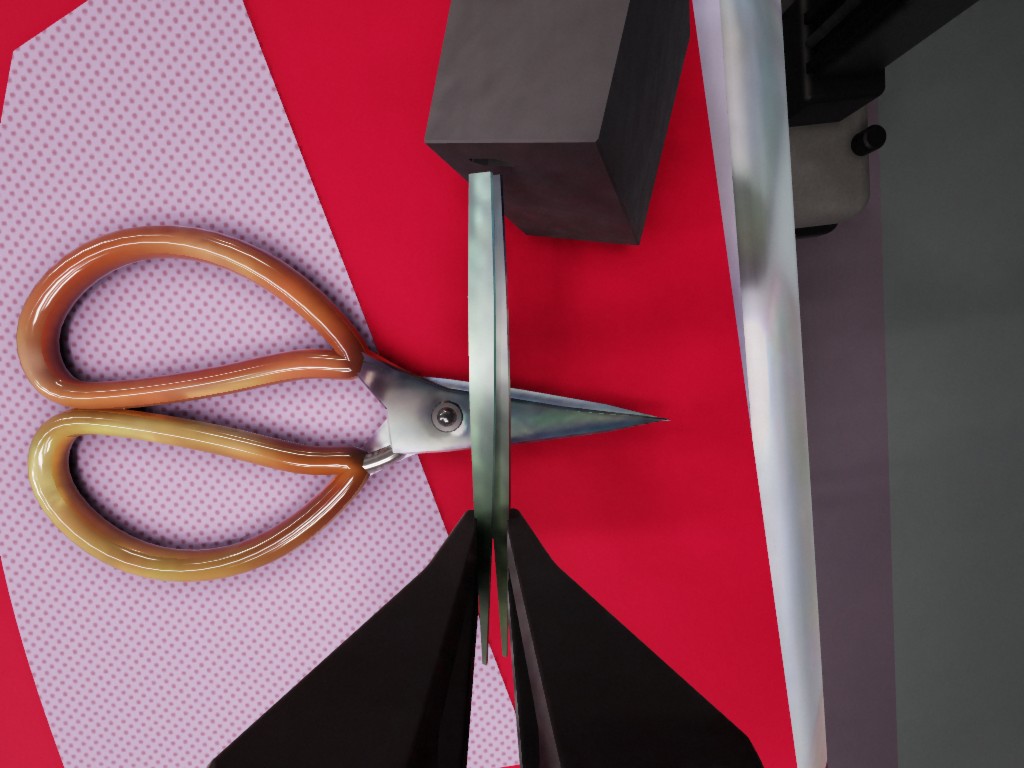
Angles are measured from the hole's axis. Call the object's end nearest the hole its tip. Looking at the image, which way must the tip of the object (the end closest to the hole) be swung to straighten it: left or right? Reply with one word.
right

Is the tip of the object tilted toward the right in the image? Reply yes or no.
no

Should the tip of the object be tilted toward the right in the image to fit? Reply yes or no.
yes

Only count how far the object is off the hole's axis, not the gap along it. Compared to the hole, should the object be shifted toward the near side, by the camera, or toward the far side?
Toward the far side, 9.0 mm.

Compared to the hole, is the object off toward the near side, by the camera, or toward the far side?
Toward the near side, 9.0 mm.

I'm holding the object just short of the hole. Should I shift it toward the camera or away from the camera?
I should shift it away from the camera.

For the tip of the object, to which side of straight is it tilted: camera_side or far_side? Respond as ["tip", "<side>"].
["tip", "camera_side"]

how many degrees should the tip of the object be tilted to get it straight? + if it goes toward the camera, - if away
-7°

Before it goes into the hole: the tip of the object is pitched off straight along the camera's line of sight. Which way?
Toward the lens
